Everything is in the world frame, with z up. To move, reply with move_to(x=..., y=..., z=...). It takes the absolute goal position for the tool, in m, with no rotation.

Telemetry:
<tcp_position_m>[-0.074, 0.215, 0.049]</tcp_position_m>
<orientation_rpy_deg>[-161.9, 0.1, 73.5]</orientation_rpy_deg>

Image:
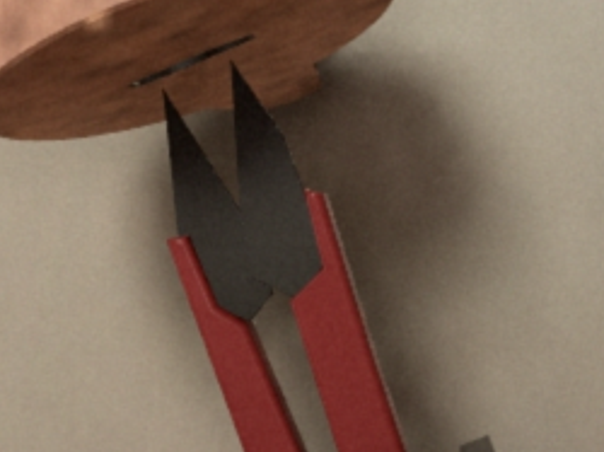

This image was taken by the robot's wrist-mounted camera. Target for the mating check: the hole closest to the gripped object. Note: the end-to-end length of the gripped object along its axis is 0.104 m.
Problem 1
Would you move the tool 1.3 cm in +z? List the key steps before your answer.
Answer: Now at [-0.074, 0.215, 0.049]
Move by [0.000, 0.000, 0.013]
x: -0.074 + 0.000 = -0.074
y: 0.215 + 0.000 = 0.215
z: 0.049 + 0.013 = 0.062
Final answer: move_to(x=-0.074, y=0.215, z=0.062)
